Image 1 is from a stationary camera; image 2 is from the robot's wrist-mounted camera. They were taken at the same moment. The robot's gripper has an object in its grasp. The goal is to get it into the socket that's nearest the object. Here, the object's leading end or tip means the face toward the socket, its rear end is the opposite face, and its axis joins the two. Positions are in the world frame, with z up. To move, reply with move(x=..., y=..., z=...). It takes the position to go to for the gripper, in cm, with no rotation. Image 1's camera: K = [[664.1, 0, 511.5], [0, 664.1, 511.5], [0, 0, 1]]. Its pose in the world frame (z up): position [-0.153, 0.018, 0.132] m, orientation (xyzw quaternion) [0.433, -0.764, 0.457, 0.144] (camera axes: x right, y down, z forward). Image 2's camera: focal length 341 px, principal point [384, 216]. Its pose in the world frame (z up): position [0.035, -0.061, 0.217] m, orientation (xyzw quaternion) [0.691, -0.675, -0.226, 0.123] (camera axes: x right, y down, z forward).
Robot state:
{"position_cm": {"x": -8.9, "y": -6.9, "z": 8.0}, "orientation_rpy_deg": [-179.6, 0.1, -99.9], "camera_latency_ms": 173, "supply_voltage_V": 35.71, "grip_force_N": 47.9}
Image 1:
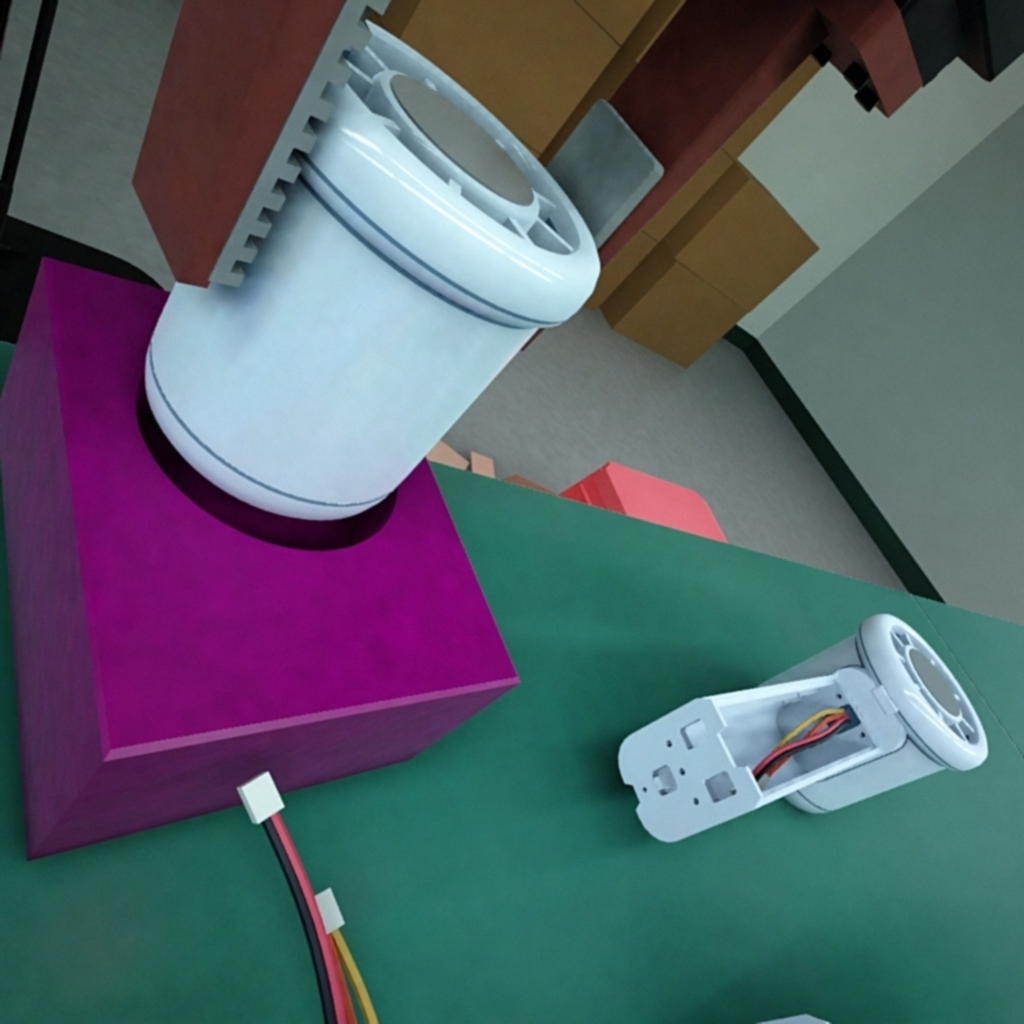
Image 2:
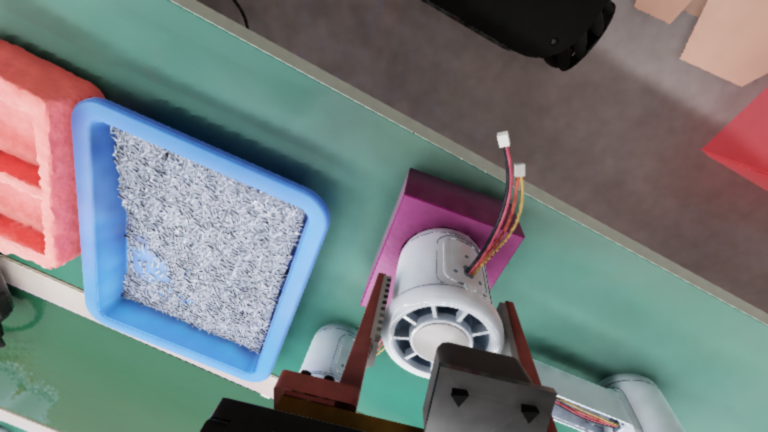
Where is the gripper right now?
{"x": -8.9, "y": -6.9, "z": 8.0}

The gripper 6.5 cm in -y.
move(x=-8.9, y=-13.4, z=8.0)

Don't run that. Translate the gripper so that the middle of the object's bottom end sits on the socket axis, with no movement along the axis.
move(x=-9.2, y=-6.9, z=8.0)
